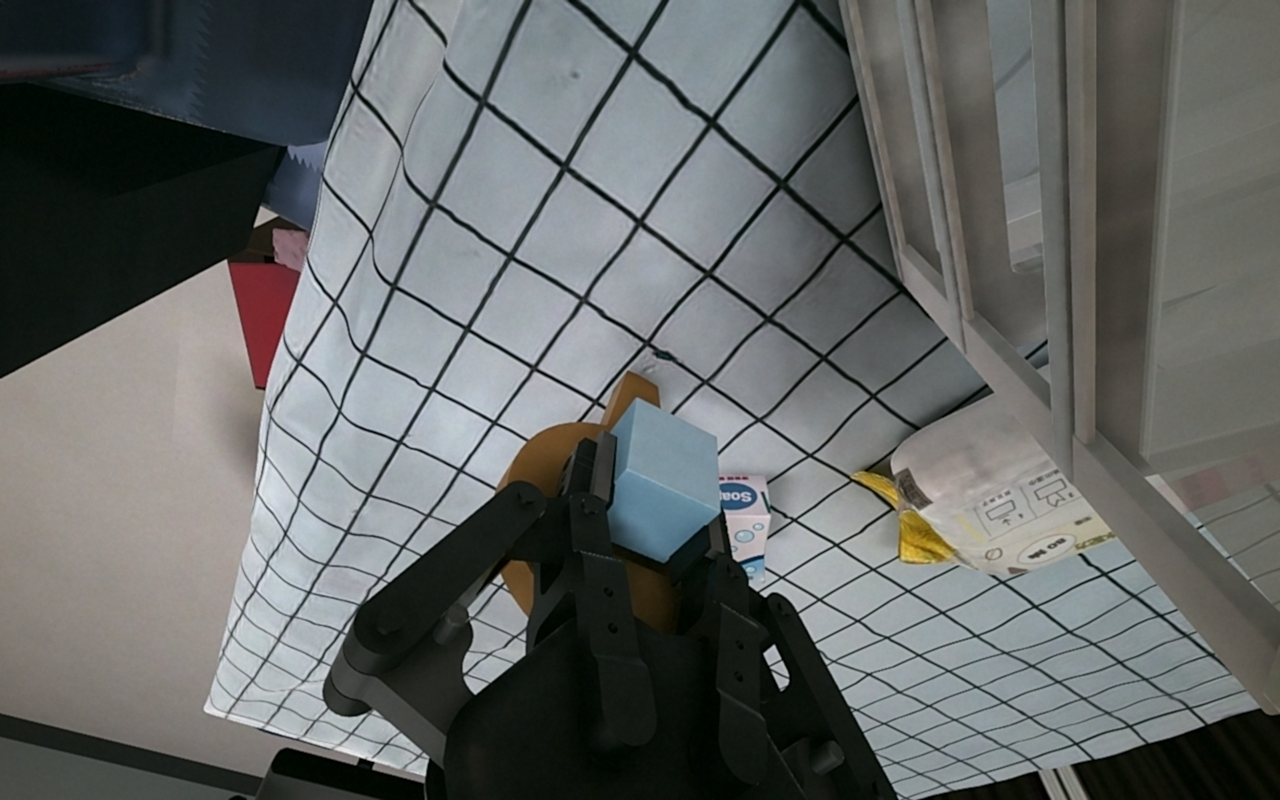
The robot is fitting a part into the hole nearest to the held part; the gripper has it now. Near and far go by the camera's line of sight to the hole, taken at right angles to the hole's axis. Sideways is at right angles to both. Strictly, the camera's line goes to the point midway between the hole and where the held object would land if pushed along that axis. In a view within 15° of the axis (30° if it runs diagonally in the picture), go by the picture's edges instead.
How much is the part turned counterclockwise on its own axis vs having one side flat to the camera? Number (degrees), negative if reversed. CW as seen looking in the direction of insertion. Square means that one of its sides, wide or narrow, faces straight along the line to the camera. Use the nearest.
+27
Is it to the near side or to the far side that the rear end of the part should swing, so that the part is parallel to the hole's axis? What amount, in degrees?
far side, 4°
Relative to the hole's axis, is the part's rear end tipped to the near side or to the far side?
near side
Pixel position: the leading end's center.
(626, 506)
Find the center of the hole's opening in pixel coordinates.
(630, 519)
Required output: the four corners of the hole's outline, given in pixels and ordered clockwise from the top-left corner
(595, 466), (670, 502), (670, 578), (581, 540)
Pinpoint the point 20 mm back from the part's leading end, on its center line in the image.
(653, 476)
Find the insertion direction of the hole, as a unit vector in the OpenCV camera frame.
[-0.53, 0.67, 0.52]
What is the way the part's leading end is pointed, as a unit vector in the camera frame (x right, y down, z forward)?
[-0.50, 0.65, 0.58]
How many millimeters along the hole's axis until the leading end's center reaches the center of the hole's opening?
3.3 mm
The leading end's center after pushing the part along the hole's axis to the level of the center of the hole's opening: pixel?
(622, 511)
